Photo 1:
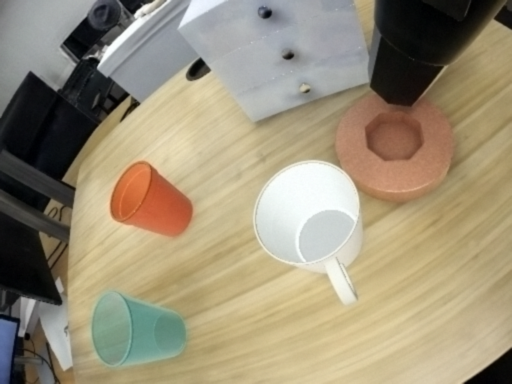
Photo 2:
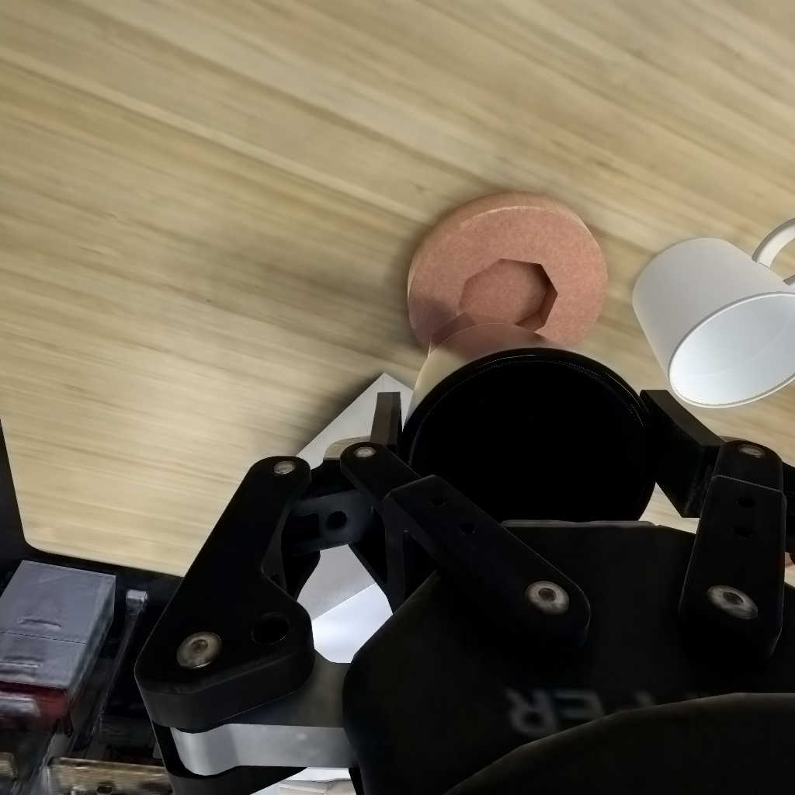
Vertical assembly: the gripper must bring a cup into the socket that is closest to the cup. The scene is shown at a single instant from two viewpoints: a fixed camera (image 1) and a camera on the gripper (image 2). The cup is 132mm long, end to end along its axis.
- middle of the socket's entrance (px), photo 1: (394, 134)
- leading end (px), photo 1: (395, 81)
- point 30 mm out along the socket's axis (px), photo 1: (392, 113)
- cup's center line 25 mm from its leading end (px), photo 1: (404, 63)
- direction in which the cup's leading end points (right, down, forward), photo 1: [0.17, 0.21, 0.96]
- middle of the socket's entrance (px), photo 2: (506, 304)
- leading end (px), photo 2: (473, 359)
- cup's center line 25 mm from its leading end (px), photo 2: (479, 373)
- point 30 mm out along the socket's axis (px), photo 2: (514, 332)
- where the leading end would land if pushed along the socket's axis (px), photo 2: (465, 314)
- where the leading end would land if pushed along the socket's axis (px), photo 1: (398, 114)

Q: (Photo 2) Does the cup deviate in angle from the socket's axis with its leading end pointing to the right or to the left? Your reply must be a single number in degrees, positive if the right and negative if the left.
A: -6

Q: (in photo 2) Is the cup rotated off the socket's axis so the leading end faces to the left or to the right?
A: left

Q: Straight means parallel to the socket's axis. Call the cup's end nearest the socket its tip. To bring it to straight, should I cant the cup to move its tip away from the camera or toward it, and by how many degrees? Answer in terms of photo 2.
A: Tip toward the camera, 22°

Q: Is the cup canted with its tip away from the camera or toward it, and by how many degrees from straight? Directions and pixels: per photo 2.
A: Tip away from the camera, 22°

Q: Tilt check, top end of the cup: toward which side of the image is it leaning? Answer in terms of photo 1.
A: Right
